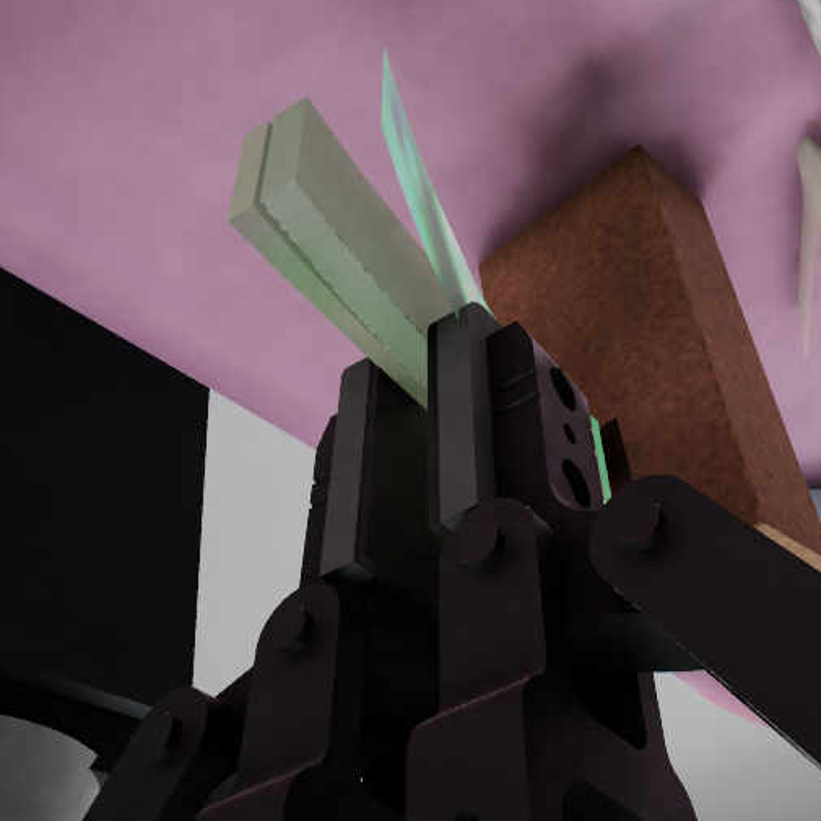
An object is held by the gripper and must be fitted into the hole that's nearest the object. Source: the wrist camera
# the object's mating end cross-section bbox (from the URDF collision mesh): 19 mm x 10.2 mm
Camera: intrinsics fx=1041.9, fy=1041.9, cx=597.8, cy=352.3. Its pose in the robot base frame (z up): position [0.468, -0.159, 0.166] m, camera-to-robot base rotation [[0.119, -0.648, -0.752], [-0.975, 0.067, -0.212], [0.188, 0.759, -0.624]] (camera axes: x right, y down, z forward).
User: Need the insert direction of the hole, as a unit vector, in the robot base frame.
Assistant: [-0.70, -0.72, 0.00]
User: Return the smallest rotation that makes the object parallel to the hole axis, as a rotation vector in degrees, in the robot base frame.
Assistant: [6, -6, 11]
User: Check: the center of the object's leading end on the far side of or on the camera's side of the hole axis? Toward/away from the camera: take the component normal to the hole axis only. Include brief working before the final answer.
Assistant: Leading end at x=580, y=473, hole at x=599, y=485
Gap along the axis ≈ 7.3 mm
Pushed straight in, it lands at x=607, y=487
Its miss has a component of 7.3 px towards the camera
Scale that way ≈ 4.16 px/mm
Offset = 7.3 / 4.16 = 1.8 mm
Final answer: Camera's side
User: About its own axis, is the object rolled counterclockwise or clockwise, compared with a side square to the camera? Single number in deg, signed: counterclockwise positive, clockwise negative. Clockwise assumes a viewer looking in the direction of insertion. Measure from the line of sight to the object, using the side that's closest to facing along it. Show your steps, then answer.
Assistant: Across its leading end, its midline runs from x=556, y=485 to x=605, y=462
Square to the camera, that would run from x=560, y=493 to x=601, y=453
So it's rolled about 26° clockwise
Final answer: -26
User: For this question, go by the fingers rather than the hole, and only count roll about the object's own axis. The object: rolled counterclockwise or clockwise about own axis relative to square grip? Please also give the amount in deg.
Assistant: Counterclockwise, 1°
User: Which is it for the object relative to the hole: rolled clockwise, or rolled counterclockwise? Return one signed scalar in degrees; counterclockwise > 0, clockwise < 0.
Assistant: +1
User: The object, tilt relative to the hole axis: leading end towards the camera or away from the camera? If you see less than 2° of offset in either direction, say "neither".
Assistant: neither
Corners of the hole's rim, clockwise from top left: x=561, y=451, x=616, y=416, x=642, y=522, x=582, y=556
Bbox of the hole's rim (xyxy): [561, 416, 642, 556]
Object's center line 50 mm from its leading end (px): x=402, y=287
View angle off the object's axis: 46°
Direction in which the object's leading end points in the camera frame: [0.48, 0.59, 0.65]
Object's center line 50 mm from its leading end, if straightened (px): x=351, y=355
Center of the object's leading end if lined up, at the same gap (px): x=573, y=471
